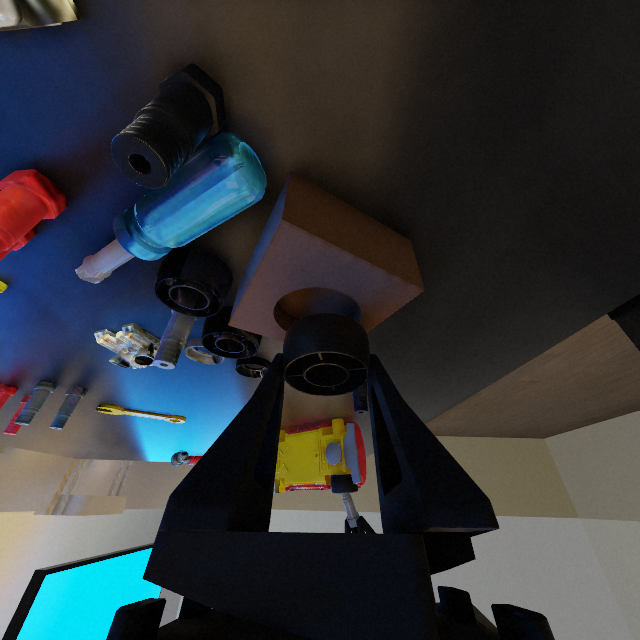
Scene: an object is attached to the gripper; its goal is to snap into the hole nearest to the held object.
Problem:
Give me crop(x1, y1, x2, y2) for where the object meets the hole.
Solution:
crop(250, 260, 430, 440)
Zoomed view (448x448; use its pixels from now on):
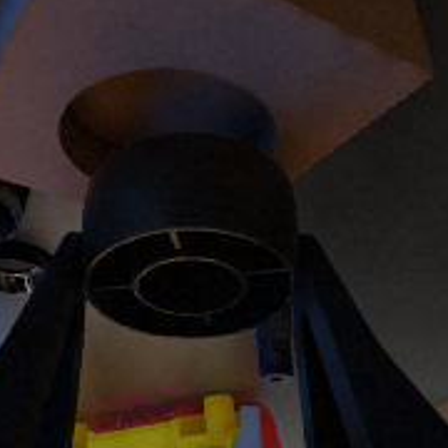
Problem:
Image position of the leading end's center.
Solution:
[189, 201]
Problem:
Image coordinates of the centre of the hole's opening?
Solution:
[167, 142]
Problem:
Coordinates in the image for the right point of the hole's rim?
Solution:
[276, 144]
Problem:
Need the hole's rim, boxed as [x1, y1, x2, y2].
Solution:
[58, 68, 277, 198]
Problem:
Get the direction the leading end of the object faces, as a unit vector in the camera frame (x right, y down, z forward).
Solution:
[0.01, -0.74, 0.68]
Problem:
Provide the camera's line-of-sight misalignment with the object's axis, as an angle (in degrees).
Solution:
52
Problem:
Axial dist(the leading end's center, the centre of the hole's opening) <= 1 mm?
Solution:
No
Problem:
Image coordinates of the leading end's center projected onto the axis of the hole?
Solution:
[166, 179]
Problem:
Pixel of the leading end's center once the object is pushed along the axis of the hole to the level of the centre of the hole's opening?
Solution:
[189, 165]
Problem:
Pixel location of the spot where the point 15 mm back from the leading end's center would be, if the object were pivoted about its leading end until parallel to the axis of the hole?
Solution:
[188, 261]
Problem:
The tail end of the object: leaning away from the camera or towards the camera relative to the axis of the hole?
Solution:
Towards
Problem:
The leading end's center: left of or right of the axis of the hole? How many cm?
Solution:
0.52 cm right
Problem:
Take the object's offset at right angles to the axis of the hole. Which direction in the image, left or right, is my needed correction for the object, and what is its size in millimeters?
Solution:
Left, 5.2 mm
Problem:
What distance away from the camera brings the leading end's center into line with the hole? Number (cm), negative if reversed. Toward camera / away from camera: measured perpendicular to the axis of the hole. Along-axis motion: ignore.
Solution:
-0.90
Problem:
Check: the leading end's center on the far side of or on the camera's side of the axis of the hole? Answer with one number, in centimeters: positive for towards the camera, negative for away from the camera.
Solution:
-0.90
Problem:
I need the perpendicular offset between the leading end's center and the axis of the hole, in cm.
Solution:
1.04
